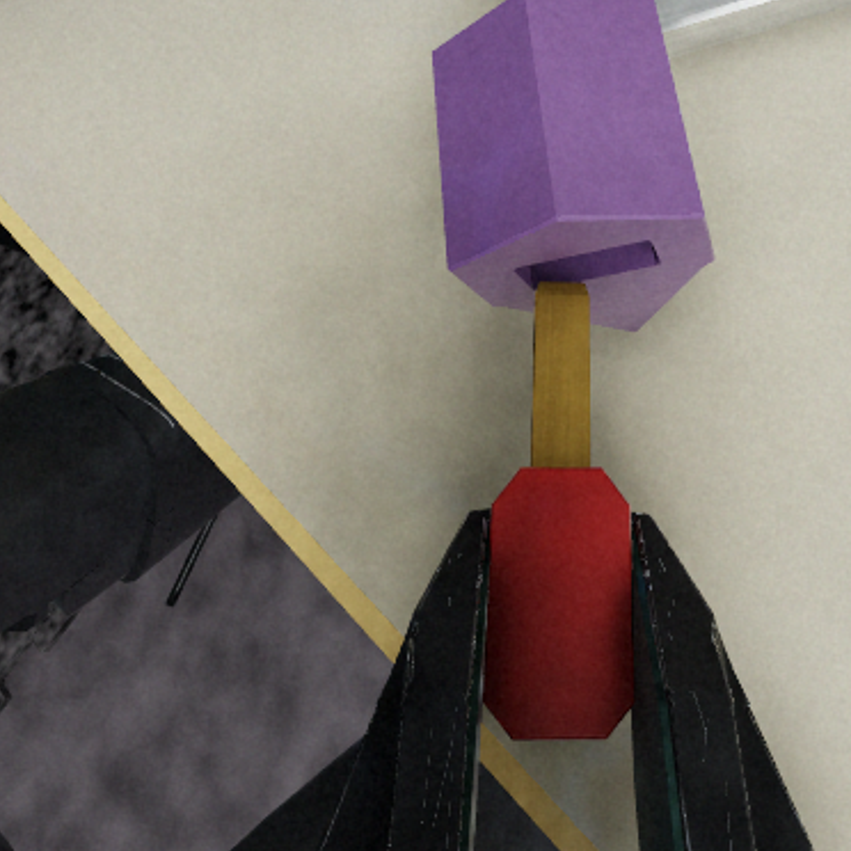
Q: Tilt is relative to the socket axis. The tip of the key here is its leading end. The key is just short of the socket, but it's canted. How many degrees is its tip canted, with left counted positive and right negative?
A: -8°
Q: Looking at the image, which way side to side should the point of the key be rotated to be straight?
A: Left
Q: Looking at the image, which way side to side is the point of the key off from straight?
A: Right
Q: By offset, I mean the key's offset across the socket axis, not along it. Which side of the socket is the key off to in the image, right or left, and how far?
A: Left, 4.9 mm
